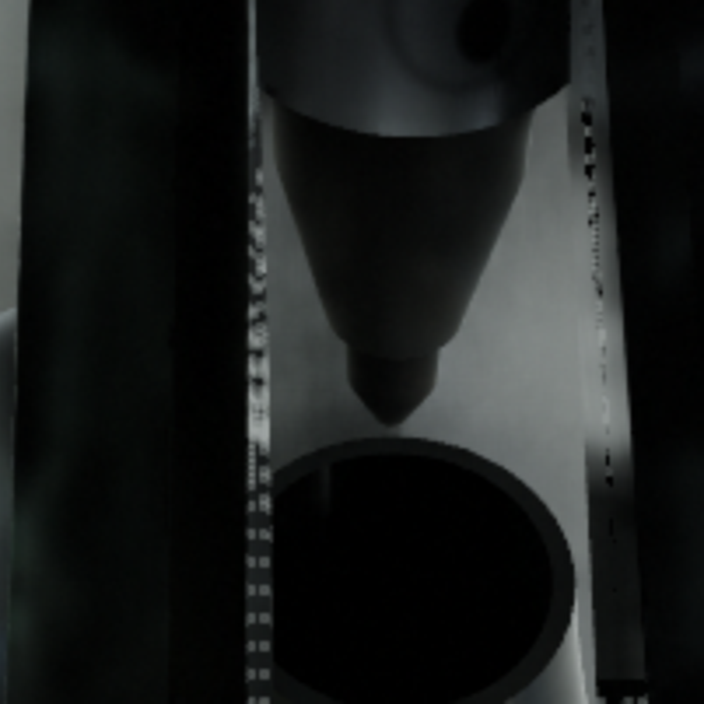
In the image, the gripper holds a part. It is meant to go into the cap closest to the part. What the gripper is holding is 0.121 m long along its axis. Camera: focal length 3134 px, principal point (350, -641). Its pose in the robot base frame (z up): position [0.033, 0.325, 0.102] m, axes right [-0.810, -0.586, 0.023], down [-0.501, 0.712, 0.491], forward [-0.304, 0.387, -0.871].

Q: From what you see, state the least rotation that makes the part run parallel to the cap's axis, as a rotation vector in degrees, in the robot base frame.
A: [1, 1, 1]

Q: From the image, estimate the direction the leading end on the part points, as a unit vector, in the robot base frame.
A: [-0.57, 0.82, -0.01]

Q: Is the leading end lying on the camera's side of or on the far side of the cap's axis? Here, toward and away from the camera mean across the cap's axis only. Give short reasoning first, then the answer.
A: Leading end at (390, 416), cap at (395, 576)
Gap along the axis ≈ 7.0 mm
Pushed straight in, it lands at (389, 529)
Its miss has a component of 47.0 px away from the camera
Scale that way ≈ 18.54 px/mm
Offset = 47.0 / 18.54 = 2.5 mm
=> Far side

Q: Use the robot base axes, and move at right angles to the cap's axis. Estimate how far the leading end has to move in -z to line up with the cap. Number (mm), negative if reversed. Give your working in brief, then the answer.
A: Move right ≈ 0.3 mm, along [-0.81, -0.58, 0.04]
Move away from the camera ≈ -2.5 mm, along [-0.05, -0.01, -1.00]
z: 0.3 × 0.04 + -2.5 × -1.0 = 2.5 mm
=> -2.5

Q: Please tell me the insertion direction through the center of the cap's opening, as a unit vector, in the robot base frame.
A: [-0.58, 0.81, 0.02]

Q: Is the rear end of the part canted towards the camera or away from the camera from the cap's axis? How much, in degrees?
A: Towards, 2°

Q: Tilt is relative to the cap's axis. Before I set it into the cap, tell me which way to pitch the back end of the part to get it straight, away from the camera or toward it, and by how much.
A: Away from the camera by 2°

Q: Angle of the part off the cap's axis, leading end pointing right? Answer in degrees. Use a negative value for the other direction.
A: -1
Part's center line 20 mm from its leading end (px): (403, 67)
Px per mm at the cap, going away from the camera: 18.8
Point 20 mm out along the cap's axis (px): (399, 232)
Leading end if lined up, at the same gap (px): (396, 462)
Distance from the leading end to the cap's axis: 2.6 mm
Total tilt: 2°
